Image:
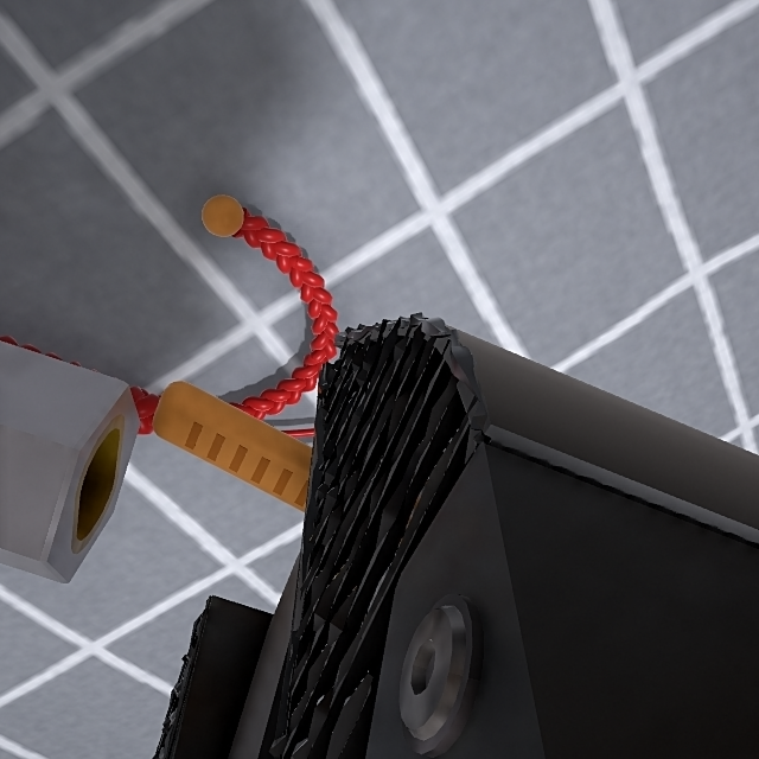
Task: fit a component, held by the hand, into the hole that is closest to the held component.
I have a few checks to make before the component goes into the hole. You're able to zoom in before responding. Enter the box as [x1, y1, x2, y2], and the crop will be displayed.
[0, 120, 460, 580]
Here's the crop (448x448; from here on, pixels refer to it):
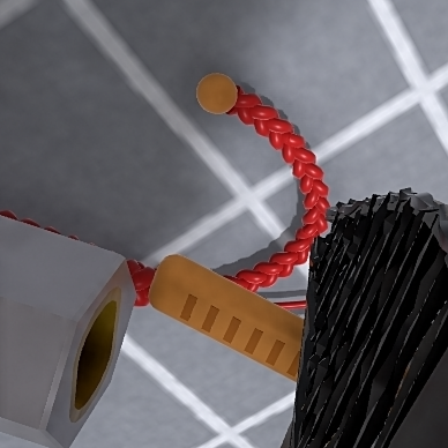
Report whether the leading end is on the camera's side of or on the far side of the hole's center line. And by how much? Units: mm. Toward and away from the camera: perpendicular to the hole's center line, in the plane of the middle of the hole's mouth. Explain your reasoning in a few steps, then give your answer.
Leading end at [155, 275], hole at [95, 355]
Gap along the axis ≈ 2.2 mm
Pushed straight in, it lands at [136, 269]
Its miss has a component of 7.6 px away from the camera
Scale that way ≈ 2.39 px/mm
Offset = 7.6 / 2.39 = 3.2 mm
=> far side, 3.2 mm
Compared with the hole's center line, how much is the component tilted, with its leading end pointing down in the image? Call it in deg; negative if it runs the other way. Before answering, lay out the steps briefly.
Leading end at [155, 275]
10 mm back along its center line: [237, 318]
If it were straight, that would be at [243, 304]
The difference has a component of 14.9 px down in the image
At about 9.24 px/mm, that's 14.9 / 9.24 = 1.6 mm
Its tail end leans asin(1.6 / 10) = 9° that way, so its leading end points up in the image
=> -9
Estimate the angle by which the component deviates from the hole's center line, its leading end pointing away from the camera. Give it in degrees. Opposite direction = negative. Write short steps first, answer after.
Leading end at [155, 275]
10 mm back along its center line: [237, 318]
If it were straight, that would be at [243, 304]
The difference has a component of 0.6 px away from the camera
At about 1.13 px/mm, that's 0.6 / 1.13 = 0.5 mm
Its tail end leans asin(0.5 / 10) = 3° that way, so its leading end points towards the camera
=> -3
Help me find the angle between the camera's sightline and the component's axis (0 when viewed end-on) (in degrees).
80°
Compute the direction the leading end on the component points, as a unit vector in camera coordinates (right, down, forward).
[-0.88, -0.47, -0.04]
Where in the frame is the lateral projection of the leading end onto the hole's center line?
[116, 362]
